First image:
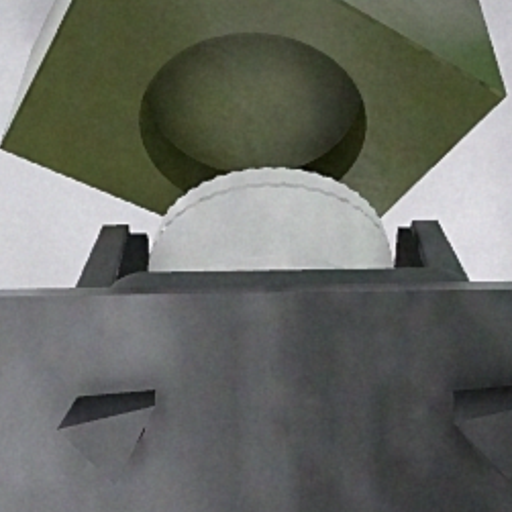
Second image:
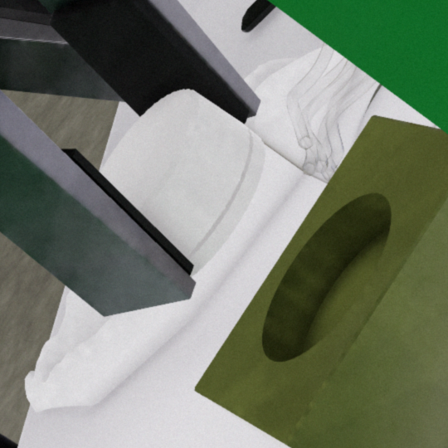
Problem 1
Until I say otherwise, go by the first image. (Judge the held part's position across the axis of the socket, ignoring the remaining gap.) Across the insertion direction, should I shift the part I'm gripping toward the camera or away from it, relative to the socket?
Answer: I should shift it toward the camera.

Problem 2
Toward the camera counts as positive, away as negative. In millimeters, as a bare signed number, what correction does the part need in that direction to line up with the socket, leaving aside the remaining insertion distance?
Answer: 1

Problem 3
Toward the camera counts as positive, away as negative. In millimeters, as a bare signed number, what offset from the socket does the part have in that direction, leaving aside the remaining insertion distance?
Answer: -1

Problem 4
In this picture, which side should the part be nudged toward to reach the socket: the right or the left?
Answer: It should be nudged toward the left.

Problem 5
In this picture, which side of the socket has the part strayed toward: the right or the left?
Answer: It has strayed toward the right.

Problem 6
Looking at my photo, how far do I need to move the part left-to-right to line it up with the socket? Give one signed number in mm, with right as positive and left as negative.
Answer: -3 mm
